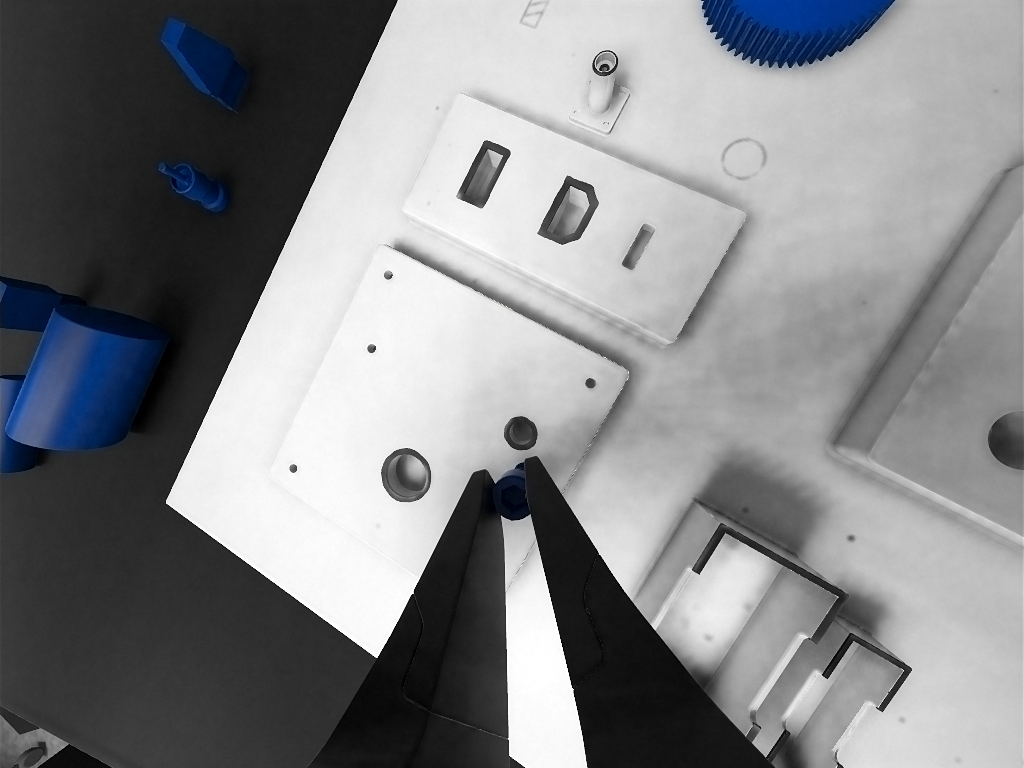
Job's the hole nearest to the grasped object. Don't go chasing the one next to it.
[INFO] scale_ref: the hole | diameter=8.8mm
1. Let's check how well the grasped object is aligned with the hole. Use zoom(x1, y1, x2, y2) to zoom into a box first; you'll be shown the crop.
zoom(470, 390, 620, 540)
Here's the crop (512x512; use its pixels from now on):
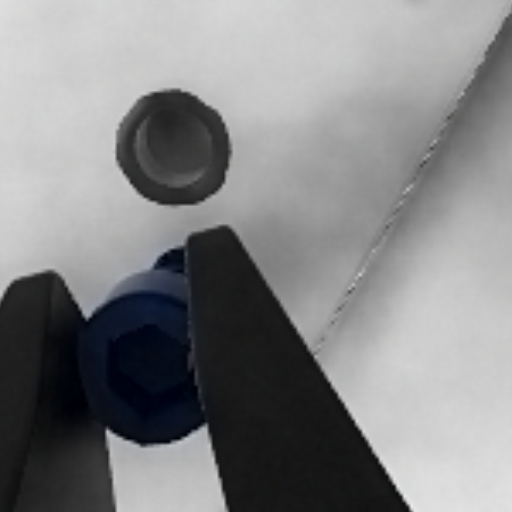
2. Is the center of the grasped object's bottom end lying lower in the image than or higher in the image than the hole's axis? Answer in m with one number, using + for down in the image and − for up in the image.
0.0146
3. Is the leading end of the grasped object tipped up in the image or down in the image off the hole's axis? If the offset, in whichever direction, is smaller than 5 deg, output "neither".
neither
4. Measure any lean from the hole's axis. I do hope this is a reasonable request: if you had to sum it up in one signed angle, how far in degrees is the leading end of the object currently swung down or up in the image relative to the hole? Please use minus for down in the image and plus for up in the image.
-2°
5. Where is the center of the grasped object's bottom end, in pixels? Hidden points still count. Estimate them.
(186, 282)
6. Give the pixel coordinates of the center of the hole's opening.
(172, 148)
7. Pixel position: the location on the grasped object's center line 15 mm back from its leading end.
(169, 322)
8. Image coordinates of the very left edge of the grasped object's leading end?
(149, 281)
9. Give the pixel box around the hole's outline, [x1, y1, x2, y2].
[133, 108, 212, 188]
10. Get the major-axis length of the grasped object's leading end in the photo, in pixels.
77
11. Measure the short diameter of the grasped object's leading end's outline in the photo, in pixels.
73
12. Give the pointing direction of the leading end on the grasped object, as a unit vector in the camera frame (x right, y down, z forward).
[0.15, 0.03, 0.99]
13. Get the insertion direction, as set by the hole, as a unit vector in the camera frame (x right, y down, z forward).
[0.15, 0.00, 0.99]
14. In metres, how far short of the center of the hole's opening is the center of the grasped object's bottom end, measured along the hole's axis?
Can't tell exactly from nearly end-on: roughly 0.0000 to 0.0060 m. A look from the side would settle it.
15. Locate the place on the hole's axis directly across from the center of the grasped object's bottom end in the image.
(172, 149)
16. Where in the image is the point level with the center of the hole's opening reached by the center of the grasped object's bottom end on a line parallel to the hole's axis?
(187, 282)
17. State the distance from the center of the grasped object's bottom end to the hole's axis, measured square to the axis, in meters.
0.0147
